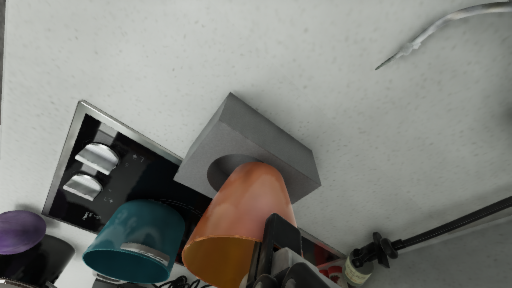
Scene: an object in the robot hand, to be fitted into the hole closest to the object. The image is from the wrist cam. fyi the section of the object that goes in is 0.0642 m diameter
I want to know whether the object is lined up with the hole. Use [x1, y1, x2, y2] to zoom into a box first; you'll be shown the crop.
[160, 108, 340, 288]
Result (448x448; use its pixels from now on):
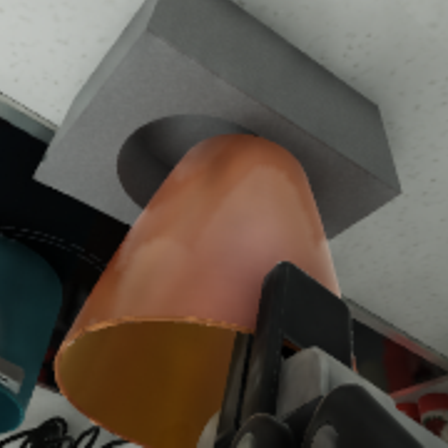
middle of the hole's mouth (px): [199, 177]
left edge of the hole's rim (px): [116, 168]
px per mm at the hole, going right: 2.5
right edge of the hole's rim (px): [281, 186]
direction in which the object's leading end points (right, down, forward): [0.13, -0.57, 0.81]
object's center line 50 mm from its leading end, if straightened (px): [234, 305]
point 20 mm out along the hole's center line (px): [192, 219]
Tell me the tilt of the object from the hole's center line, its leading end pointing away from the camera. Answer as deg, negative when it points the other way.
+2
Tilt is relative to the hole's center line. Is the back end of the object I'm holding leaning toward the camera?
Yes.
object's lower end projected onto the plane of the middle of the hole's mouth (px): [242, 177]
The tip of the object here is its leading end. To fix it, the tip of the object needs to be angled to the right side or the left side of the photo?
It needs to be angled to the left side.
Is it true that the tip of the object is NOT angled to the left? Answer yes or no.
yes
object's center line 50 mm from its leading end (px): [222, 301]
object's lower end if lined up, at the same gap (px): [198, 182]
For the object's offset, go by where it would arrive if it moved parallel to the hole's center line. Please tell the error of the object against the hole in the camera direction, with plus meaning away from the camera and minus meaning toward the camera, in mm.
-3.0 mm
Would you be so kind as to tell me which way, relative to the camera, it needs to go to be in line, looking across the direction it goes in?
Away from the camera
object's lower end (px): [242, 182]
